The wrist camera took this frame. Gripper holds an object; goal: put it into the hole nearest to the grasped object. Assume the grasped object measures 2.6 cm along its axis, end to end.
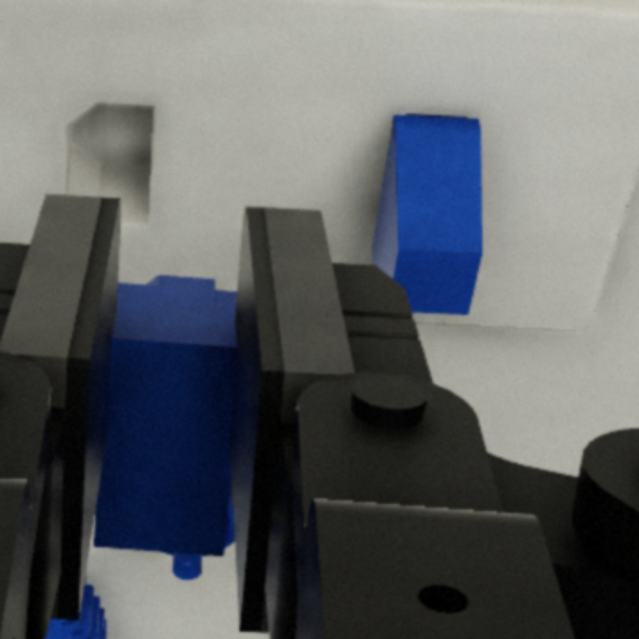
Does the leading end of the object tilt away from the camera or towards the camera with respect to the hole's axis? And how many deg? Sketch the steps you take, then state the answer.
If it were straight, the object would be seen about 47° from end-on
It's seen about 21° from end-on
Its back end leans 47 - 21 = 26° towards the camera, so its leading end points away from the camera
Answer: Away, 26°
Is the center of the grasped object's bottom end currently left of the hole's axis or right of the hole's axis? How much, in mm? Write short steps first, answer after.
Leading end at (170, 350), hole at (108, 166)
Gap along the axis ≈ 29.9 mm
Pushed straight in, it lands at (178, 166)
Its miss has a component of 69.9 px right
Scale that way ≈ 8.44 px/mm
Offset = 69.9 / 8.44 = 8.3 mm
Answer: Right, 8.3 mm
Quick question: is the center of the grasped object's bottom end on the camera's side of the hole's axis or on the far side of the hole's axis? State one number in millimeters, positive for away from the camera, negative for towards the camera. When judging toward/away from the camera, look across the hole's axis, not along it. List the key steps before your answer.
Leading end at (170, 350), hole at (108, 166)
Gap along the axis ≈ 29.9 mm
Pushed straight in, it lands at (178, 166)
Its miss has a component of 4.2 px towards the camera
Scale that way ≈ 6.42 px/mm
Offset = 4.2 / 6.42 = 0.7 mm
Answer: -0.7
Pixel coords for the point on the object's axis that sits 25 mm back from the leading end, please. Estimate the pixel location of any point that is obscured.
(166, 445)
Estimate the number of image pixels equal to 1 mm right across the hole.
8.4
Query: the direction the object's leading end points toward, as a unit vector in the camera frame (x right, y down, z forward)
[0.04, -0.32, 0.95]
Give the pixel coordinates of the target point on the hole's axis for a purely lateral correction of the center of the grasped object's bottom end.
(92, 349)
